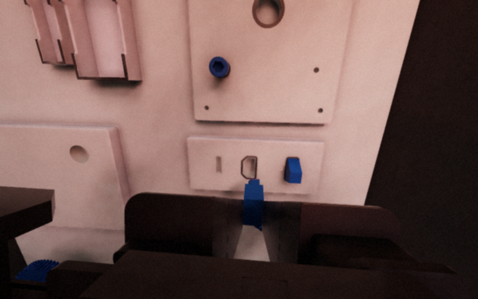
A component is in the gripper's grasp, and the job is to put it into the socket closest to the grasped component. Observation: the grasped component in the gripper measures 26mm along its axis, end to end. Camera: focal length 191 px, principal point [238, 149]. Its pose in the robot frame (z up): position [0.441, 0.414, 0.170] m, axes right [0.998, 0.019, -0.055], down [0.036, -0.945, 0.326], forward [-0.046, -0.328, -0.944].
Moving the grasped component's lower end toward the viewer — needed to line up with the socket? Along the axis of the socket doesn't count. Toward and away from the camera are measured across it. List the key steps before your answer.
Leading end at [253, 188], socket at [248, 167]
Gap along the axis ≈ 28.5 mm
Pushed straight in, it lands at [252, 171]
Its miss has a component of 3.7 px away from the viewer
Scale that way ≈ 1.03 px/mm
Offset = 3.7 / 1.03 = 3.6 mm
Final answer: yes
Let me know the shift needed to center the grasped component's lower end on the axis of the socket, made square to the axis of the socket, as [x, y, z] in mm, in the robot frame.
[-3.7, 3.5, 0.0]
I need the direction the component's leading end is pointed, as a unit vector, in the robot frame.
[0.02, 0.09, -1.00]
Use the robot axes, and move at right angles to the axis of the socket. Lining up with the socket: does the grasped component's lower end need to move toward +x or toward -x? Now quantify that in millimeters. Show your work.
Move to the right ≈ -3.6 mm, along [1.00, 0.05, 0.00]
Move away from the viewer ≈ -3.6 mm, along [0.05, -1.00, 0.00]
x: -3.6 × 1.0 + -3.6 × 0.05 = -3.8 mm
Final answer: -x, 3.8 mm
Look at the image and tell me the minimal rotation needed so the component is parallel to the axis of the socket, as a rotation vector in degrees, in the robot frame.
[-5, 1, 0]
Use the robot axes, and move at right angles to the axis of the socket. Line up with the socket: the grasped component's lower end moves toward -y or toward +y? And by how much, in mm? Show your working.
Move to the right ≈ -3.6 mm, along [1.00, 0.05, 0.00]
Move away from the viewer ≈ -3.6 mm, along [0.05, -1.00, 0.00]
y: -3.6 × 0.05 + -3.6 × -1.0 = 3.4 mm
Final answer: +y, 3.4 mm
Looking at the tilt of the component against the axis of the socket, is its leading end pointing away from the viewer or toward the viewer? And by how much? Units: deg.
toward, 5°
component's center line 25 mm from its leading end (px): [252, 211]
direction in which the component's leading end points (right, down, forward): [0.08, -0.41, 0.91]
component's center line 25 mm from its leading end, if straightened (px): [254, 208]
